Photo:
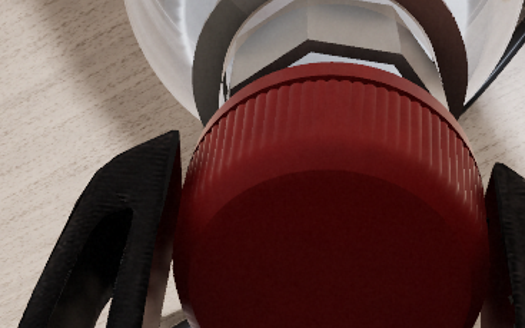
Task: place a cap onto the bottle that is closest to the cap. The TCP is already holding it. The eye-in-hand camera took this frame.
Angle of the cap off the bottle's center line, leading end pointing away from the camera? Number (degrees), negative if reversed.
0
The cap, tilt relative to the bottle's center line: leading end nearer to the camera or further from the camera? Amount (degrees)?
0°
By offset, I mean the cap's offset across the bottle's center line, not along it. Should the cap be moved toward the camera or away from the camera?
toward the camera
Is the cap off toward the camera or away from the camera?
away from the camera
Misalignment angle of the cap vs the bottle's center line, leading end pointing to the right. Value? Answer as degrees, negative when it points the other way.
3
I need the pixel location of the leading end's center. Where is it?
(333, 192)
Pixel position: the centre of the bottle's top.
(333, 146)
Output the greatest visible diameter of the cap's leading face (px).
291
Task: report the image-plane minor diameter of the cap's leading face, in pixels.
247
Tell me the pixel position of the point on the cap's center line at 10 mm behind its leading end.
(330, 247)
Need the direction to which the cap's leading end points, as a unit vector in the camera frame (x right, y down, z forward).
[0.07, -0.47, 0.88]
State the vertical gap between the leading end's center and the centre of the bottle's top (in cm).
0.4
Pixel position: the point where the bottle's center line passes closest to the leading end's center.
(334, 165)
